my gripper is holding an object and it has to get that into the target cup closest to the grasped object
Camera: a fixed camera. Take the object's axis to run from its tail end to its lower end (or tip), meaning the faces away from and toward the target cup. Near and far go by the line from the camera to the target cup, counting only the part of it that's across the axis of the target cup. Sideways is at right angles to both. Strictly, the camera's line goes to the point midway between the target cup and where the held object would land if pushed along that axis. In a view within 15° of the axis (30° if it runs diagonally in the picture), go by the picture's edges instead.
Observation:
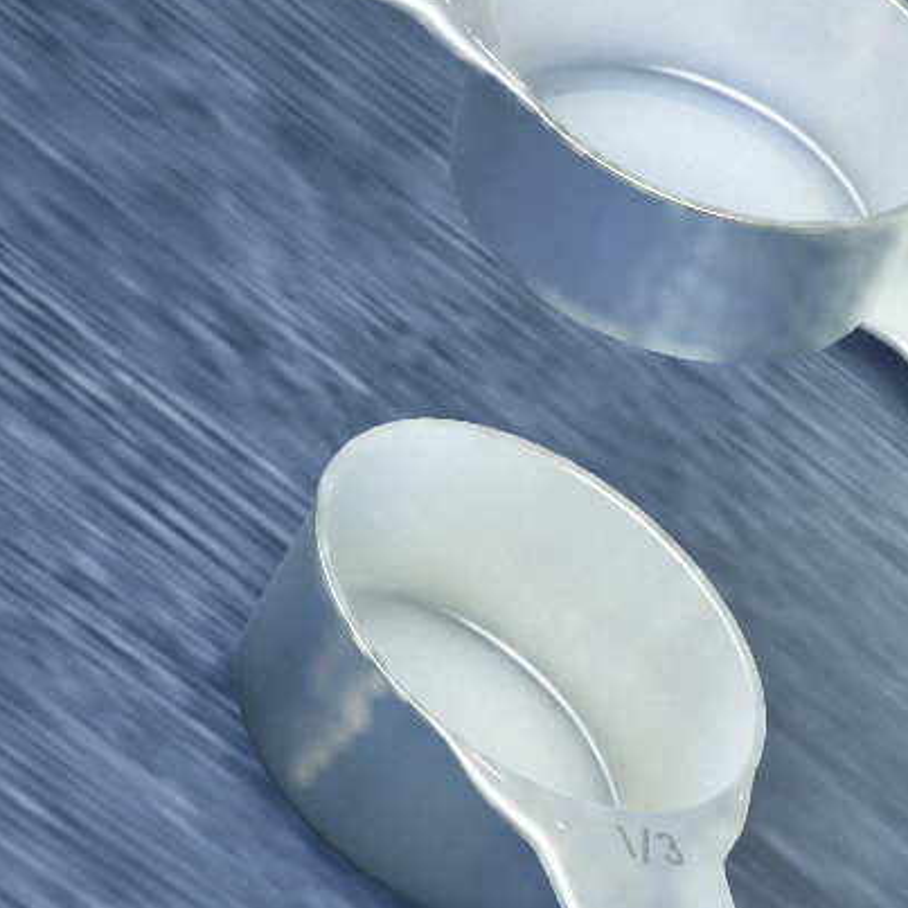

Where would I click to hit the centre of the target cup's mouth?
(545, 614)
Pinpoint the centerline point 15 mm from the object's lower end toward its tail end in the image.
(703, 119)
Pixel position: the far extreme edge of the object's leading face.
(745, 106)
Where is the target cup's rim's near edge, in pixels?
(456, 731)
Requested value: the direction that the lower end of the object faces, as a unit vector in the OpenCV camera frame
[-0.30, 0.70, 0.64]
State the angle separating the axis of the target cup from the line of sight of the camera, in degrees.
55.8
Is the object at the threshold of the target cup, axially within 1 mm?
no
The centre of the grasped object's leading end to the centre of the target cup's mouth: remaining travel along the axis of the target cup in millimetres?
58 mm
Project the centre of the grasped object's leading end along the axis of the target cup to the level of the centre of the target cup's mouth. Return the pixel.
(421, 529)
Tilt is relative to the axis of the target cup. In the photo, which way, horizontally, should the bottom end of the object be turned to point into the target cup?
Left
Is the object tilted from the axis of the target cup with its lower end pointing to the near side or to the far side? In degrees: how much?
7.3 degrees to the far side
